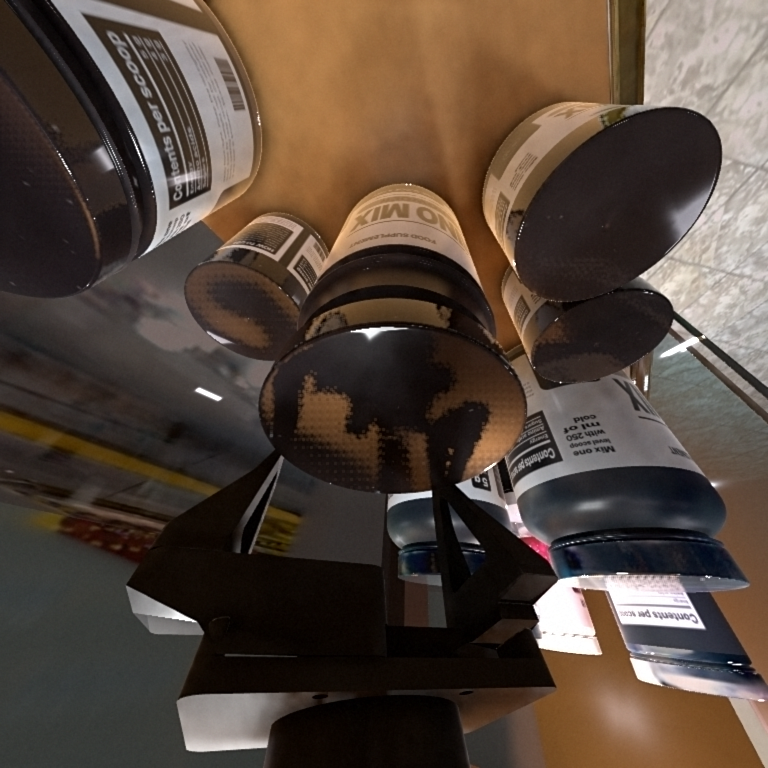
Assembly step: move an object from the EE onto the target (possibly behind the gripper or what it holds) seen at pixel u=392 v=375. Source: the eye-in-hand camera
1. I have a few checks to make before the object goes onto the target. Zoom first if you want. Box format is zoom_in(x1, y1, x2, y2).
zoom_in(130, 200, 490, 560)
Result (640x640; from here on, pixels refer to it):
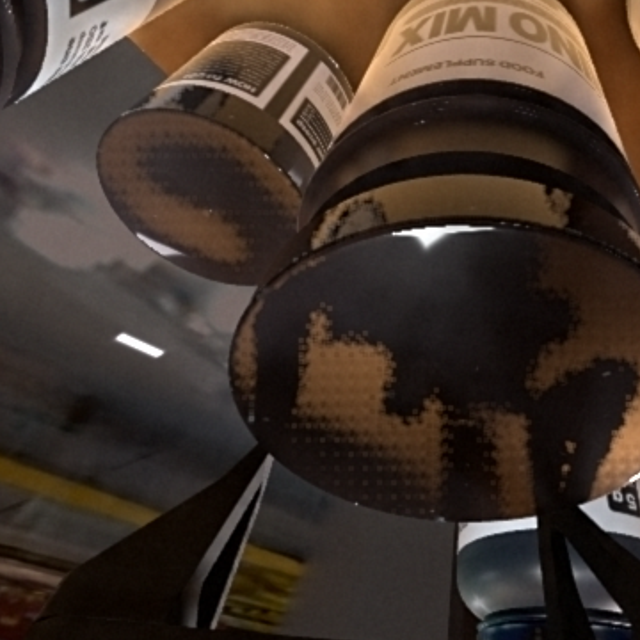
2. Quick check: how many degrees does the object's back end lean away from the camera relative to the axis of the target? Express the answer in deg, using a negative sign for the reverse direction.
-6
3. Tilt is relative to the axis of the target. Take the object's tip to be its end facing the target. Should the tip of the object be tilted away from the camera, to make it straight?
No
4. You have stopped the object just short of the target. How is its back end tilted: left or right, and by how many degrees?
Right, 2°
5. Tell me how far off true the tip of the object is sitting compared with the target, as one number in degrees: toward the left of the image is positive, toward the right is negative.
2°
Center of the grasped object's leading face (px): (463, 370)
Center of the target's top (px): (467, 312)
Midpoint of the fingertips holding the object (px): (417, 473)
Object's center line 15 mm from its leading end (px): (463, 410)
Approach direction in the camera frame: [0.07, -0.75, 0.66]
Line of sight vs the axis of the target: 47 degrees
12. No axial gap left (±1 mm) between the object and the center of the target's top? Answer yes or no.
No
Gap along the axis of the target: 2.37 cm
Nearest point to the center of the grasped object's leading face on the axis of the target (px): (463, 369)
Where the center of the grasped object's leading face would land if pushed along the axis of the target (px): (467, 313)
